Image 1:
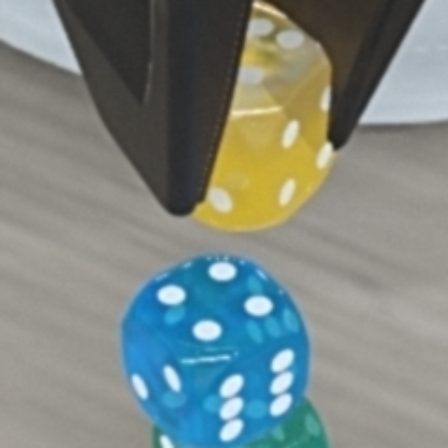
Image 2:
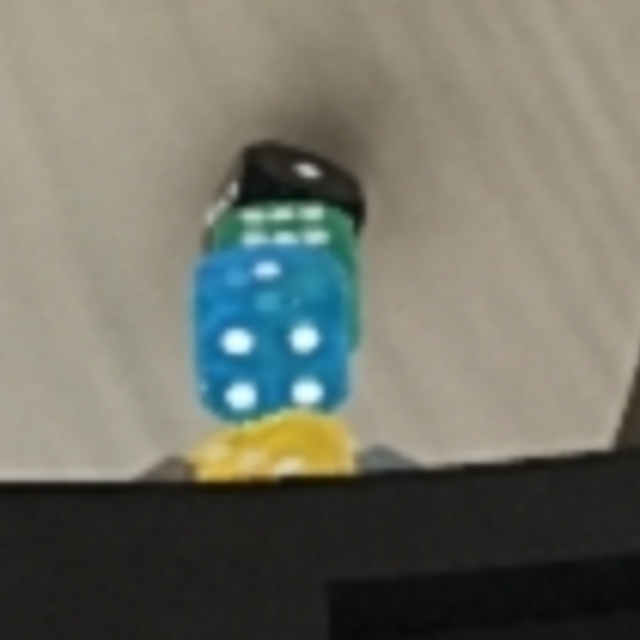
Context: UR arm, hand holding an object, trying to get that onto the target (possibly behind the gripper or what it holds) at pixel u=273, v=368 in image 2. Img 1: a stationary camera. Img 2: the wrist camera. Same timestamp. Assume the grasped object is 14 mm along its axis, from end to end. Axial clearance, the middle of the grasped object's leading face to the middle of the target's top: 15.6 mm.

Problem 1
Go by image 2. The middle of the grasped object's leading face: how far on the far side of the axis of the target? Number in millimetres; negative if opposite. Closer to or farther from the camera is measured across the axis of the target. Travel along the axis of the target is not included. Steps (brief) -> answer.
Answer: Image 2: leading end at (284, 477), target at (273, 368)
Image 1: leading end at (235, 181), target at (215, 300)
Let g be the gap along the axis, d the offset away from image 2's camera, and s the offset to the right in image 2
s ≈ 0.3 mm
In image 2 it looks 9.8 mm out along the axis: 0.48 g + 0.87 d = 9.8
In image 1 it looks 10.3 mm out along the axis: 0.74 g - 0.55 d + 0.39 s = 10.3
Solving: g = 15.7 mm, d = 2.6 mm
Final answer: +2.6
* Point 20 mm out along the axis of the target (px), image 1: (216, 126)
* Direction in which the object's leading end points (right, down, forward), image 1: [-0.03, 0.63, 0.78]
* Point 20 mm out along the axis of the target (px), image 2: (280, 479)
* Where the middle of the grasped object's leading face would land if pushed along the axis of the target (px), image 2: (278, 391)
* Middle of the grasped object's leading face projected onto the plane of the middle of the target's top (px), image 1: (233, 313)
